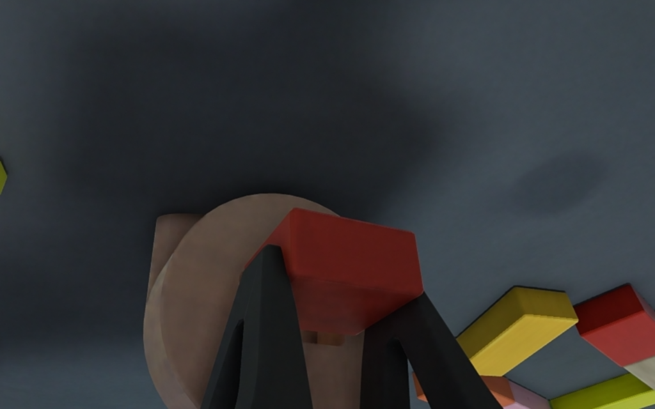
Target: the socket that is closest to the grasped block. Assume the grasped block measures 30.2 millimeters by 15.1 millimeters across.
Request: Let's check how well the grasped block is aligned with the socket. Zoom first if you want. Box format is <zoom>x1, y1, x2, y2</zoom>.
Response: <zoom>160, 119, 450, 409</zoom>
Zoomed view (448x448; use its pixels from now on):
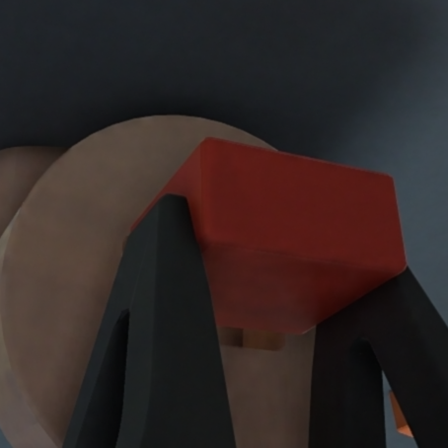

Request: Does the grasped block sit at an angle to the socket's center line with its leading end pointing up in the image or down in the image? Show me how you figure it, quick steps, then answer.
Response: Leading end at [216, 282]
30 mm back along its center line: [309, 202]
If it were straight, that would be at [311, 222]
The difference has a component of 19.6 px up in the image
At about 7.11 px/mm, that's 19.6 / 7.11 = 2.8 mm
Its tail end leans asin(2.8 / 30) = 5° that way, so its leading end points down in the image
Answer: Down

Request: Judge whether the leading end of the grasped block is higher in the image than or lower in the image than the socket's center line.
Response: Lower
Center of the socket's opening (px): [205, 294]
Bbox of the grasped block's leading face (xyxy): [124, 225, 303, 337]
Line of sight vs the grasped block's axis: 32 deg
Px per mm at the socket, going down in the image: 5.4
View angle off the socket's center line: 28 deg
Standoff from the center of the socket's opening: 17.8 mm
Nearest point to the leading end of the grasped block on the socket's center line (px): [249, 266]
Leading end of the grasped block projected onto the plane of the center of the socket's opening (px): [175, 308]
